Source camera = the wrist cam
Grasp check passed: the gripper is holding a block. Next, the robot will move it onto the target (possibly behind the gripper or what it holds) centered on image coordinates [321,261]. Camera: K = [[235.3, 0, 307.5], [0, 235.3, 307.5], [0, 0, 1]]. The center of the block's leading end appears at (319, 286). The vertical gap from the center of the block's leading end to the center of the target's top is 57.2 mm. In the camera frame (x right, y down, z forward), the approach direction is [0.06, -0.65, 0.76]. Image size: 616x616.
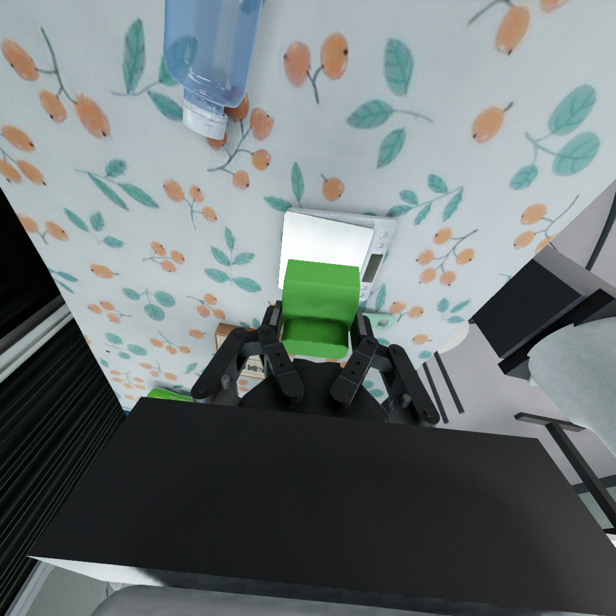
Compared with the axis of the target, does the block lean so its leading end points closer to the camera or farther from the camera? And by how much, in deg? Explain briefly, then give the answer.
Leading end at (319, 286)
50 mm back along its center line: (316, 330)
If it were straight, that would be at (318, 322)
The difference has a component of 9.0 px farther from the camera
At about 0.85 px/mm, that's 9.0 / 0.85 = 10.6 mm
Its rear end leans asin(10.6 / 50) = 12° that way, so its leading end points closer to the camera
So: 12 degrees closer

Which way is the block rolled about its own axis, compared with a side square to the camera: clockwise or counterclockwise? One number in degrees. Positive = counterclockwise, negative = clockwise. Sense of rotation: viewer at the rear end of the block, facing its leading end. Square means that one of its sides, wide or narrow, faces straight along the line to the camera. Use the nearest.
-3

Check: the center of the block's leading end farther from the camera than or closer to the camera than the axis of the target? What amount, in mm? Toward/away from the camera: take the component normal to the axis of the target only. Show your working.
Leading end at (319, 286), target at (321, 261)
Gap along the axis ≈ 57.2 mm
Pushed straight on, it lands at (321, 257)
Its miss has a component of 3.6 px closer to the camera
Scale that way ≈ 0.77 px/mm
Offset = 3.6 / 0.77 = 4.7 mm
So: 4.7 mm closer
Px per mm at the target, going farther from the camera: 0.8
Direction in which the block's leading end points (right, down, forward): [0.09, -0.79, 0.60]
